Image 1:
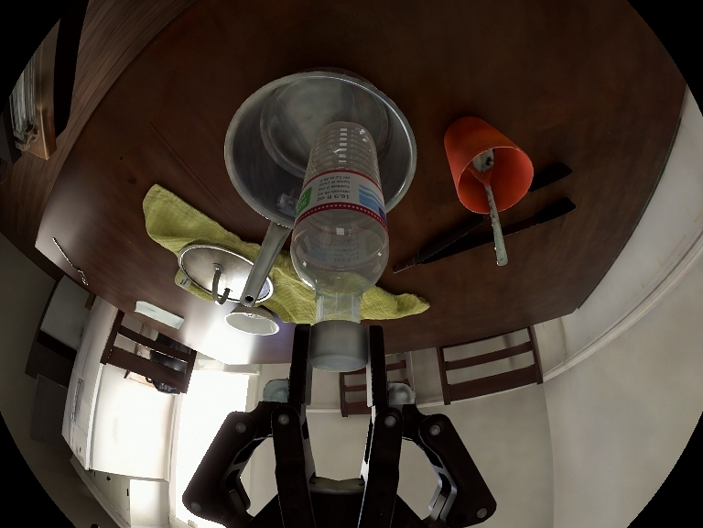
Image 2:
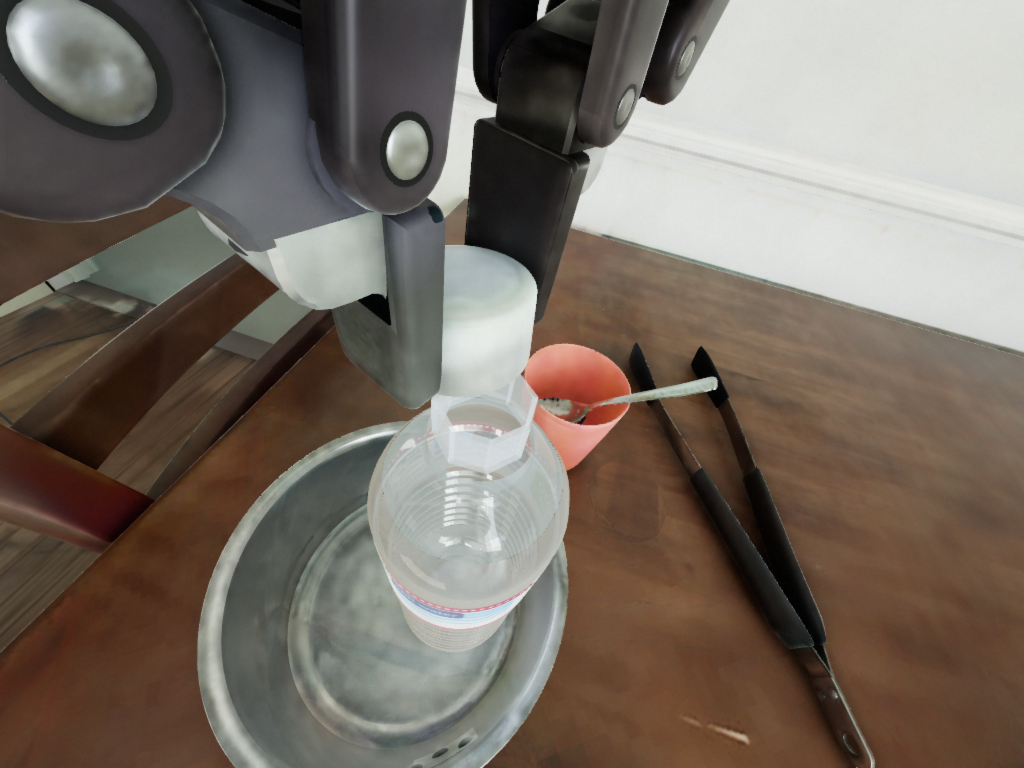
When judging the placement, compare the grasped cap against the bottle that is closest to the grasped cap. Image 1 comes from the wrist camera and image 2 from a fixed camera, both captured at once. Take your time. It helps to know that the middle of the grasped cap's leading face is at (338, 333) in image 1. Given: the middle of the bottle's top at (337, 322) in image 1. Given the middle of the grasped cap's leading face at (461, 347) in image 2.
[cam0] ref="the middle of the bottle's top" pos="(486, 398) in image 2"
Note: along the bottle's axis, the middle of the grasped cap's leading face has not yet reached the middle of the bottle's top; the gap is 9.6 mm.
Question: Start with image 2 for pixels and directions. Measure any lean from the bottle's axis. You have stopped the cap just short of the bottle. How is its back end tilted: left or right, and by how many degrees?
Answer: Left, 4°
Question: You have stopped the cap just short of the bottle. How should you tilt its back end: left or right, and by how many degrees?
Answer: Right, 4°
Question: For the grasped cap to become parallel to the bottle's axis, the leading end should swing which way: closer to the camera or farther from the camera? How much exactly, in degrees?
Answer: farther, 3 degrees
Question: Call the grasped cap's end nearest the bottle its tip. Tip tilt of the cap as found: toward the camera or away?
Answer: As found, the tip is tilted 3° toward the camera.
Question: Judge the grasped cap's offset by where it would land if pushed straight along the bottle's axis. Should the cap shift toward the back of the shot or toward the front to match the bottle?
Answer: Toward the front
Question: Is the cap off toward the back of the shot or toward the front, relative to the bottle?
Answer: Toward the back
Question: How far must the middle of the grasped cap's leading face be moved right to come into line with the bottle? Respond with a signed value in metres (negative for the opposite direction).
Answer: 0.0067
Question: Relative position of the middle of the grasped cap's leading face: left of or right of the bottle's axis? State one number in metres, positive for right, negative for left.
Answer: -0.0067
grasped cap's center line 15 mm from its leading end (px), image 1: (337, 361)
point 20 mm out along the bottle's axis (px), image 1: (337, 357)
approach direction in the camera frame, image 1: [0.00, -0.81, 0.58]
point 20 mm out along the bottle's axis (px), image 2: (496, 332)
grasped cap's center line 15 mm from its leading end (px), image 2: (460, 286)
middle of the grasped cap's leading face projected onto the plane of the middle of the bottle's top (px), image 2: (459, 376)
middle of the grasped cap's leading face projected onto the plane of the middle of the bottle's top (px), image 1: (338, 315)
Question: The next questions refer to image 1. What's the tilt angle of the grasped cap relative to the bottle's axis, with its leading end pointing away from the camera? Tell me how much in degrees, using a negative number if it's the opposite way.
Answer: 5
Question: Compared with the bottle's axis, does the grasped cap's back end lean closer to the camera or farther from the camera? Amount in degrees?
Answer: closer, 5 degrees
